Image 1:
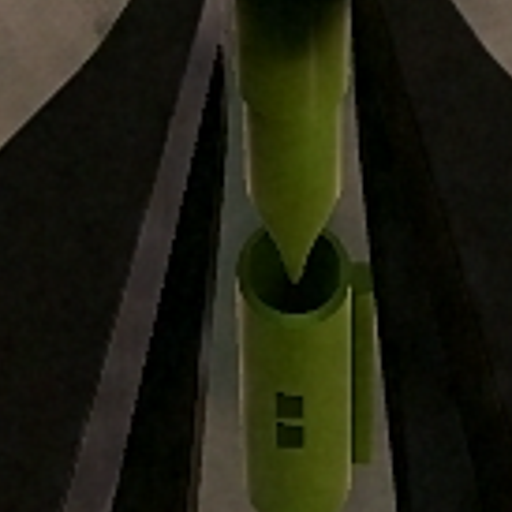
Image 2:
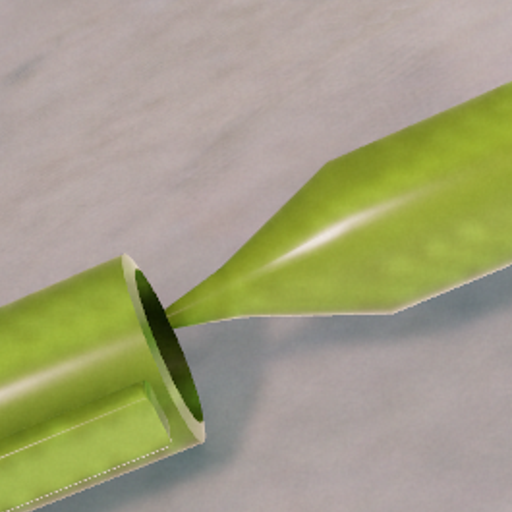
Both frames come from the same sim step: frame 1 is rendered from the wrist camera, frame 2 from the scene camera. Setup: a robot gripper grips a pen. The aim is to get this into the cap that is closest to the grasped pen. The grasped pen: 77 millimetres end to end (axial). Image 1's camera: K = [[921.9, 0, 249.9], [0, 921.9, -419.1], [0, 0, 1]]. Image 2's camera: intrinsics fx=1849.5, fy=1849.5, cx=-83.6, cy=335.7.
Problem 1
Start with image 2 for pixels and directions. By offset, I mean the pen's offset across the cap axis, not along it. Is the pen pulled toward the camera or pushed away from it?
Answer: pulled
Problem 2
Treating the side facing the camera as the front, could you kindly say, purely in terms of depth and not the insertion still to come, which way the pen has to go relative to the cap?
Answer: Toward the back
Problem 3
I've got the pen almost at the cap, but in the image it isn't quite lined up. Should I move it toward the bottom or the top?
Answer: bottom
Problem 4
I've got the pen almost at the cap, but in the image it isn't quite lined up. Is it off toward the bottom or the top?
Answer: top
